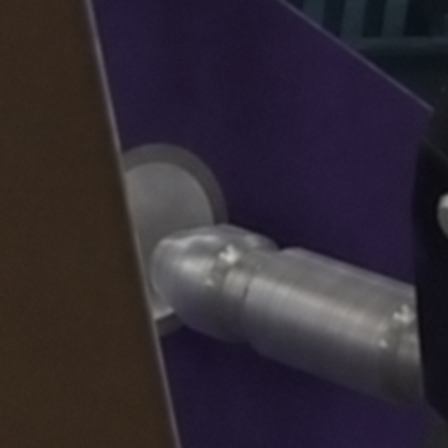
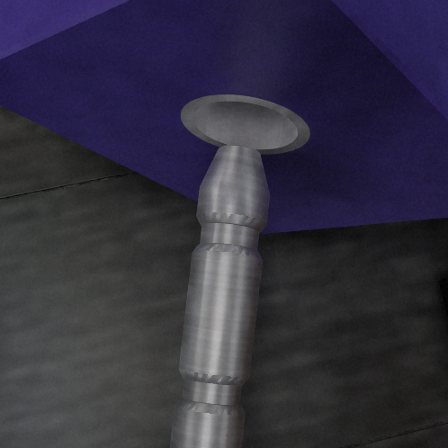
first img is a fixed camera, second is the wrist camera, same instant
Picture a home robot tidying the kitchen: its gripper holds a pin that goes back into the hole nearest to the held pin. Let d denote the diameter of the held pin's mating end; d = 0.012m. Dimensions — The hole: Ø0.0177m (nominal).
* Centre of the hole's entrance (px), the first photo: [151, 241]
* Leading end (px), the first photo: [172, 263]
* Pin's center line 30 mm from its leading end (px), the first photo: [364, 331]
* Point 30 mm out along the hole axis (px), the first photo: [328, 282]
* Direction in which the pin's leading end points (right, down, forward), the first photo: [-0.65, -0.28, 0.71]
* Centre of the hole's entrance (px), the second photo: [245, 127]
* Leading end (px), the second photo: [239, 150]
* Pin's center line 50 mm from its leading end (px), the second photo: [206, 444]
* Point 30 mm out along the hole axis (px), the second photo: [218, 302]
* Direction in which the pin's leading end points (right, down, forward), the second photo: [0.11, -0.99, 0.01]
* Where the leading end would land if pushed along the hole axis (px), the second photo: [242, 131]
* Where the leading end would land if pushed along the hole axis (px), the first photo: [153, 258]
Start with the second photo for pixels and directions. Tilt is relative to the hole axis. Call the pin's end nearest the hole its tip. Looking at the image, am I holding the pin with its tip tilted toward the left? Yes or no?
Yes
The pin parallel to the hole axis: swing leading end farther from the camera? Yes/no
Yes
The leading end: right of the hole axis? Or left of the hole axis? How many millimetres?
Left, 0.3 mm
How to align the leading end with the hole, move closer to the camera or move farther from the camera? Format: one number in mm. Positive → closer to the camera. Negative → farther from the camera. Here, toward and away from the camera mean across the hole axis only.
+1.9
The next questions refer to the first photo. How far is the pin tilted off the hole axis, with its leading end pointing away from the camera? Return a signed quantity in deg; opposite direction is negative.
-5
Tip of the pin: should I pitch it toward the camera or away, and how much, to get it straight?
Away, 5°
